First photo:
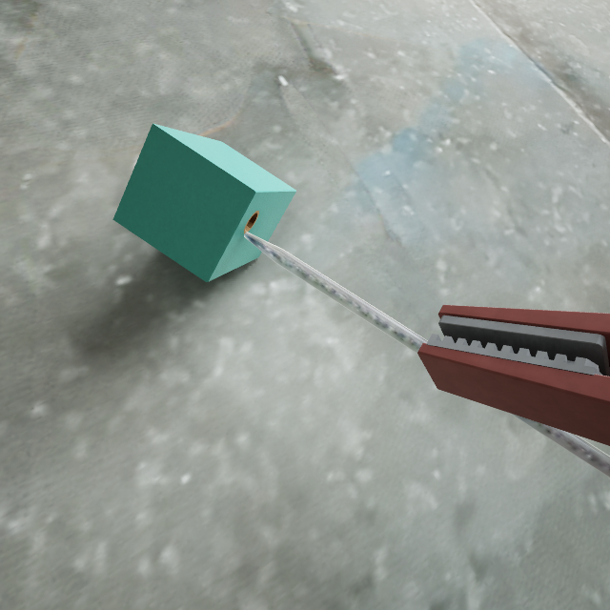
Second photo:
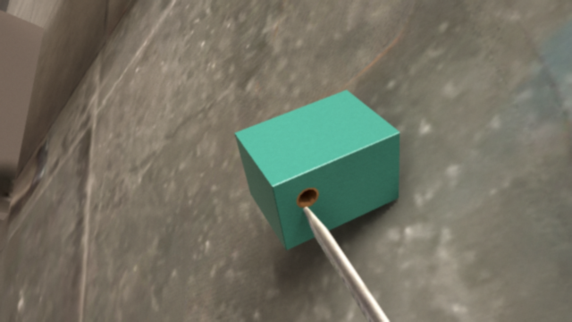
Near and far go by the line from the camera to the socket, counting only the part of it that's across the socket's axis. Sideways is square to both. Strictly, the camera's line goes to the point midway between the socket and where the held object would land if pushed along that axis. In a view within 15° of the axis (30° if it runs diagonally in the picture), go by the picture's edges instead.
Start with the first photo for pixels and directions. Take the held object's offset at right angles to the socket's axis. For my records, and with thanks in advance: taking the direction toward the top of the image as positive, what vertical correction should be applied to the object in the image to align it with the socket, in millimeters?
+5 mm
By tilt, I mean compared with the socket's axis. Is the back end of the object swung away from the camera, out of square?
No
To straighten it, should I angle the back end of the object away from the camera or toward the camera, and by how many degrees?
Away from the camera, 4 degrees
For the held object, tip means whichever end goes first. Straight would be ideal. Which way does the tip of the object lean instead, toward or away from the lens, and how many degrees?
Away from the lens, 4°
